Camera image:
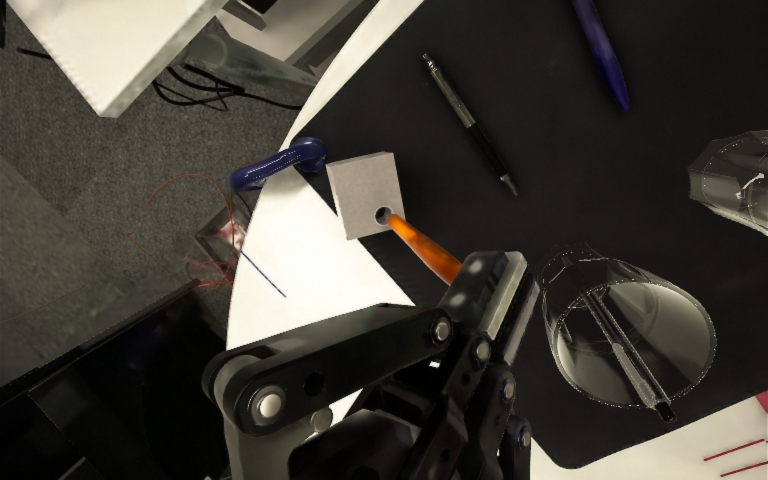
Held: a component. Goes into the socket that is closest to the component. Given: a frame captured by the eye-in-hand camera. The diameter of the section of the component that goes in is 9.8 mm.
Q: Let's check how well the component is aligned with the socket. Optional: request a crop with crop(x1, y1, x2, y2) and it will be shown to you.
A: crop(340, 170, 440, 270)
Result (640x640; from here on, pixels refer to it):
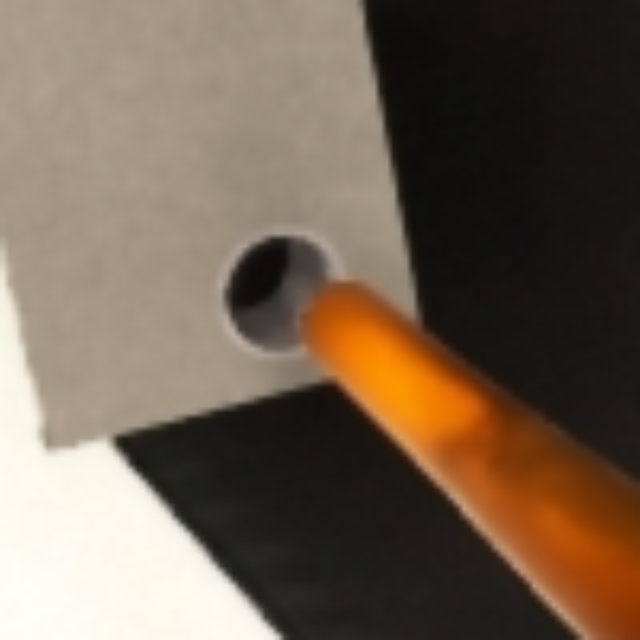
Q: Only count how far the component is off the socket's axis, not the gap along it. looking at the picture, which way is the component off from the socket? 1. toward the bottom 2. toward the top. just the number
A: 2
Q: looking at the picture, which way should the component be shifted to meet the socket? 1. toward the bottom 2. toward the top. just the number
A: 1
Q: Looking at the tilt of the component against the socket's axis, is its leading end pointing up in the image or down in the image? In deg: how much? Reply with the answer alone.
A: up, 3.9 deg
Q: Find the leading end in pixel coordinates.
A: [298, 284]
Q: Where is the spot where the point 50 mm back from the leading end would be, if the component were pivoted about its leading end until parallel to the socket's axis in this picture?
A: [428, 381]
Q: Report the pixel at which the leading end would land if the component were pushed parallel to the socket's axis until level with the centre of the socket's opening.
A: [291, 279]
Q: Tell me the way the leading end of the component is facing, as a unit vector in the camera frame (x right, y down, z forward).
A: [-0.28, -0.31, 0.91]
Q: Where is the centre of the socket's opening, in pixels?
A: [283, 293]
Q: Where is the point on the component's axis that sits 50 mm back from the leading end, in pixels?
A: [448, 415]
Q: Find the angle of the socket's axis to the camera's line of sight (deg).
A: 17.6 deg
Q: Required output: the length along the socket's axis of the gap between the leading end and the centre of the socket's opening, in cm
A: 0.30 cm
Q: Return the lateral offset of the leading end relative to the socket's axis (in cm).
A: 0.19 cm
